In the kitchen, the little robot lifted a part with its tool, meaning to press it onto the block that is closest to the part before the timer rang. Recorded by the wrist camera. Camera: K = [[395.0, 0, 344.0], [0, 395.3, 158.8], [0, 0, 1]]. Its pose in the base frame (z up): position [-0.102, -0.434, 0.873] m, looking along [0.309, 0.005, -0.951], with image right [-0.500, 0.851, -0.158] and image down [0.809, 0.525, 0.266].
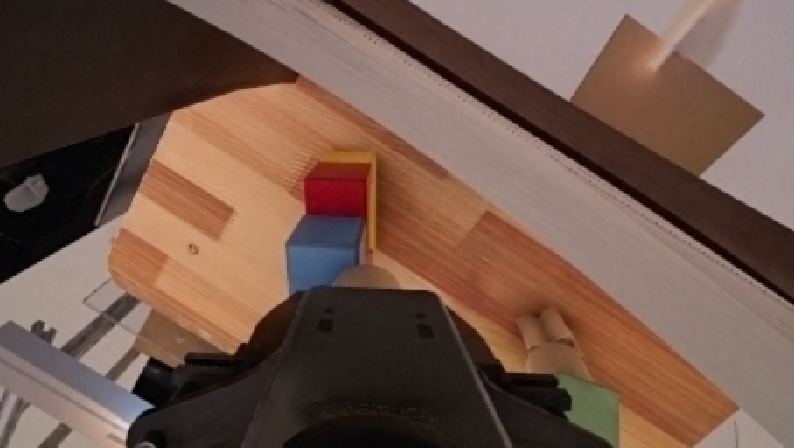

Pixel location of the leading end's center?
[366, 300]
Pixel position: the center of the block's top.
[321, 277]
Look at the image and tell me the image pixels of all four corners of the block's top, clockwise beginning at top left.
[283, 242], [358, 246], [359, 311], [288, 305]
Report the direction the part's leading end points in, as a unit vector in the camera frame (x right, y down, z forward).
[0.05, -0.07, 1.00]
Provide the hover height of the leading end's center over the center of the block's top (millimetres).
4 mm
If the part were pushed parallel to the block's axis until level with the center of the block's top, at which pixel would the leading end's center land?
[367, 294]
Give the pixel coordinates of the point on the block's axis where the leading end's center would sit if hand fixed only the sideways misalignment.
[319, 282]
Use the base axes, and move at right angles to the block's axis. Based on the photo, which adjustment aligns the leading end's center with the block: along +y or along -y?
-y
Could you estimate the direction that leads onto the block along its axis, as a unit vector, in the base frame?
[0.00, 0.00, -1.00]
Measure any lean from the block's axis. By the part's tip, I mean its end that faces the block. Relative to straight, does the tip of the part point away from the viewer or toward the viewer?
away
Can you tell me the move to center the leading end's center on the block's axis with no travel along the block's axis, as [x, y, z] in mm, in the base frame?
[4.4, -19.1, 0.0]
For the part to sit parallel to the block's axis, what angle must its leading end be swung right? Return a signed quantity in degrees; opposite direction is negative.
3
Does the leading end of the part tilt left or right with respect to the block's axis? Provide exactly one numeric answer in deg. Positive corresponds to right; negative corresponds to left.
-3
